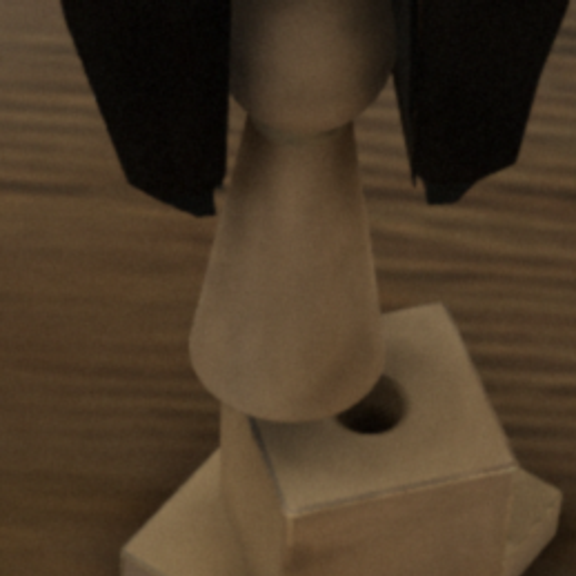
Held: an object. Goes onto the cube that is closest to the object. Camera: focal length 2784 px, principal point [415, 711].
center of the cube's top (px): [368, 403]
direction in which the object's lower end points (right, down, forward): [-0.08, 0.58, 0.81]
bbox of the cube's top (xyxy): [218, 297, 522, 517]
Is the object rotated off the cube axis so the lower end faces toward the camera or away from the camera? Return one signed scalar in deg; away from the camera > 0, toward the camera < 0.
-1.2
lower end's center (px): [287, 351]
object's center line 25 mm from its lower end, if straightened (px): [293, 207]
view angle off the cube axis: 41.0°
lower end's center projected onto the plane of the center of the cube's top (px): [285, 396]
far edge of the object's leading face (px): [292, 281]
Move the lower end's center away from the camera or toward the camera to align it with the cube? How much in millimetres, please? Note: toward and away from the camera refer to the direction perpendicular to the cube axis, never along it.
0.4 mm toward
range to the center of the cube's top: 35.6 cm
